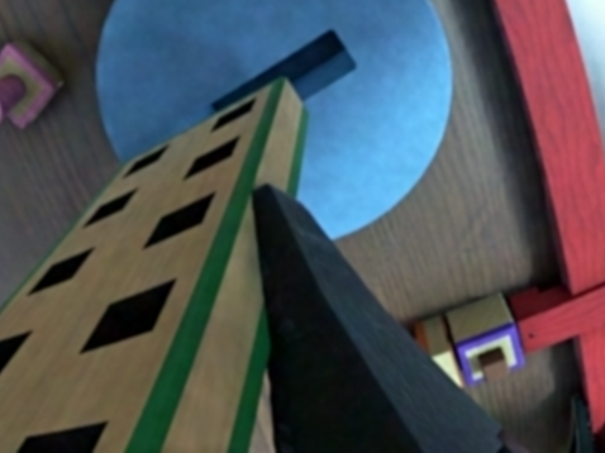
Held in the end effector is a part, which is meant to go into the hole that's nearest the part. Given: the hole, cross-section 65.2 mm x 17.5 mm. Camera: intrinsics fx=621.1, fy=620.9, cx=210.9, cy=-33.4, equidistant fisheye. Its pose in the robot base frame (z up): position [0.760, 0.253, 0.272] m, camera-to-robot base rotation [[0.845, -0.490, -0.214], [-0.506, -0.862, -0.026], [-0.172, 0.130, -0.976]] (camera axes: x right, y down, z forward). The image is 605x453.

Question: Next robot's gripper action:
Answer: Turn the part 2 deg counterclockwise, as seen from its back end. Shift the part 13 mm right and 10 mm to the near side. Then slide it straight in.

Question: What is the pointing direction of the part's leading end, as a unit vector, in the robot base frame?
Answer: [0.01, -0.04, -1.00]

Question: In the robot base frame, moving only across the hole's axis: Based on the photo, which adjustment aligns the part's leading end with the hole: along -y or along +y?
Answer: -y

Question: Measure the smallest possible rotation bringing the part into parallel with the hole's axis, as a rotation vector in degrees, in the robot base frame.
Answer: [2, 0, 0]

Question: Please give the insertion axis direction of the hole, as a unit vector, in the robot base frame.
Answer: [0.00, 0.00, -1.00]
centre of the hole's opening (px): (269, 94)
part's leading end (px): (213, 141)
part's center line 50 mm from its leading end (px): (174, 212)
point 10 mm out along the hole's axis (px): (267, 104)
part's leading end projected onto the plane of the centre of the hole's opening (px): (227, 107)
